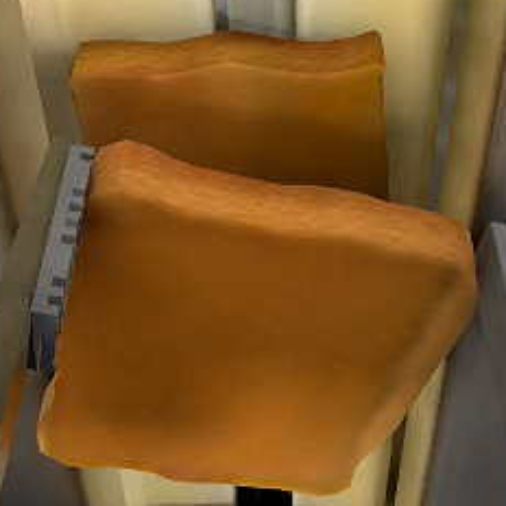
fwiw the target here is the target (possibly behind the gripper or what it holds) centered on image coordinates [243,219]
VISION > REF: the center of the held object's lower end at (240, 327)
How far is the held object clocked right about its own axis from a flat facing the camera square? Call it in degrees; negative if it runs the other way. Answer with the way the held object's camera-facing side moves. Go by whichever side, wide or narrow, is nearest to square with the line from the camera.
12
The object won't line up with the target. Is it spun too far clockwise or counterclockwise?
It's spun 18° too far clockwise.
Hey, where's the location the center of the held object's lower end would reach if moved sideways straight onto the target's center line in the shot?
(240, 311)
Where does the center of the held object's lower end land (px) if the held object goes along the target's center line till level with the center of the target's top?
(243, 235)
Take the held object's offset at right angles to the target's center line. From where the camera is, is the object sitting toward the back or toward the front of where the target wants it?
back
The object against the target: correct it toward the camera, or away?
toward the camera
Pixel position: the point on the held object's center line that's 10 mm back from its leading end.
(237, 365)
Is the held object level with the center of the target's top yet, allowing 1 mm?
No
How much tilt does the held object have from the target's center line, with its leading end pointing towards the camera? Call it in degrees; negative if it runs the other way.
3
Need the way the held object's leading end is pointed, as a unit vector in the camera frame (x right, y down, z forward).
[0.05, -0.78, 0.63]
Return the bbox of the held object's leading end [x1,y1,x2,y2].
[48, 135, 466, 448]
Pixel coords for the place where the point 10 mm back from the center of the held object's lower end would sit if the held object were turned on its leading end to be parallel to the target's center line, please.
(238, 363)
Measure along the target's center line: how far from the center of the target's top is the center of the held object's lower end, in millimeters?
28.3 mm
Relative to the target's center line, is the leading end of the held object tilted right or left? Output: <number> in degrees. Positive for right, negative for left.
1
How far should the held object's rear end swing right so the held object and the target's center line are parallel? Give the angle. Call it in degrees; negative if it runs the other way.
1
